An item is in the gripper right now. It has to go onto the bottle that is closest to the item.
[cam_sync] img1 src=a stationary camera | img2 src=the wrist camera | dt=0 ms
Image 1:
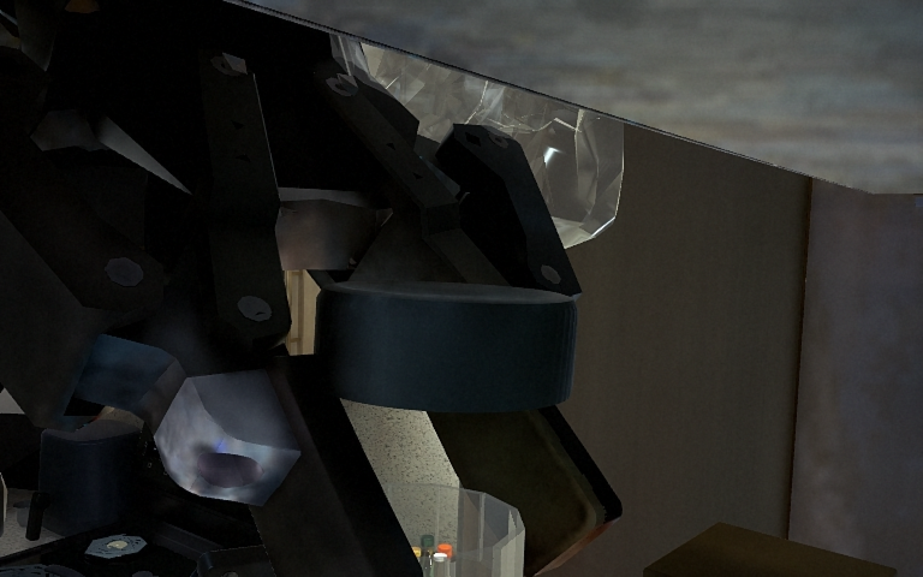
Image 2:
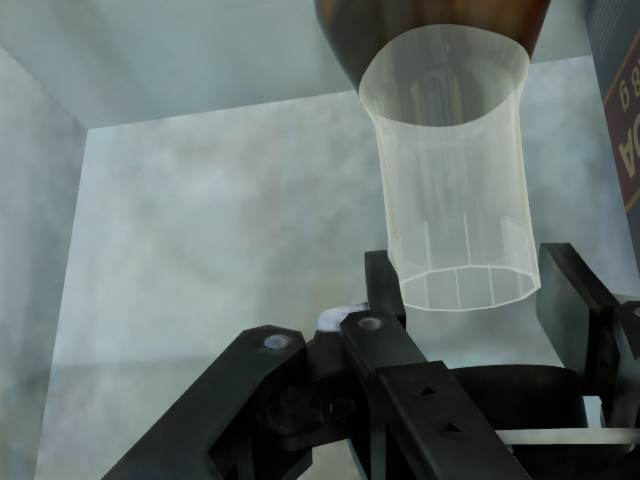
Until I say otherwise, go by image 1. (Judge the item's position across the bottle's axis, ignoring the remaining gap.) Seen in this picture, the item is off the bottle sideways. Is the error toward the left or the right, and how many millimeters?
Toward the right, 3.7 mm

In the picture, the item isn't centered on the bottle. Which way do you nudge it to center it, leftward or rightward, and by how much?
Leftward, 3.7 mm
